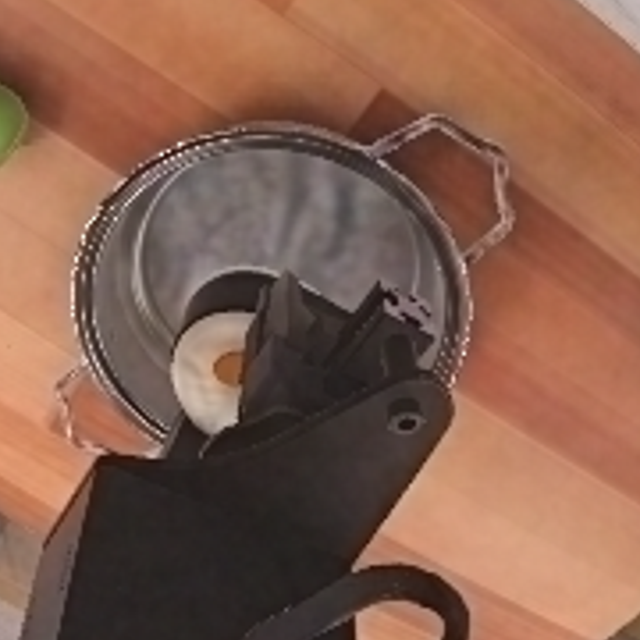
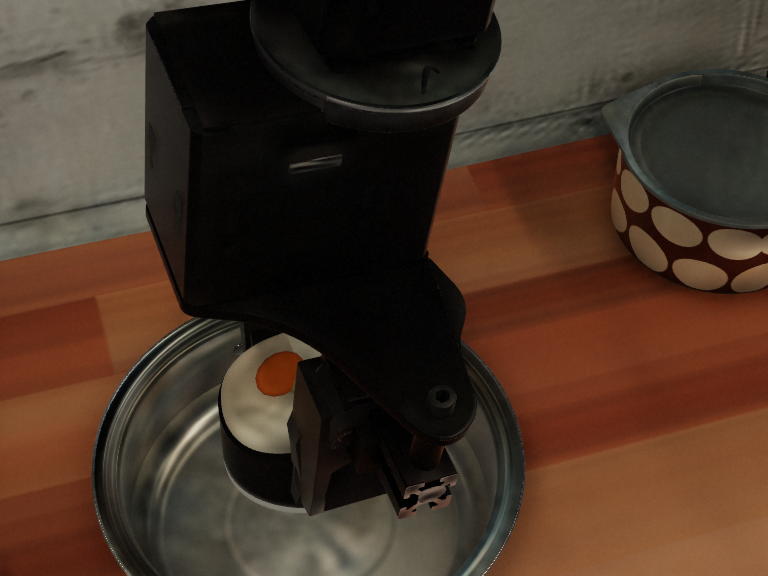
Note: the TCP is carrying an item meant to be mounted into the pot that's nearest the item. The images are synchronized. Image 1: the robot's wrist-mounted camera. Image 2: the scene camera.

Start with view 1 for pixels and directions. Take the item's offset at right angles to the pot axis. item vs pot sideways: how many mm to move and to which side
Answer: 1 mm, right
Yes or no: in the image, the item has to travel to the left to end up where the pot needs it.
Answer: No
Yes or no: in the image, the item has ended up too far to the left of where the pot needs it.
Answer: Yes
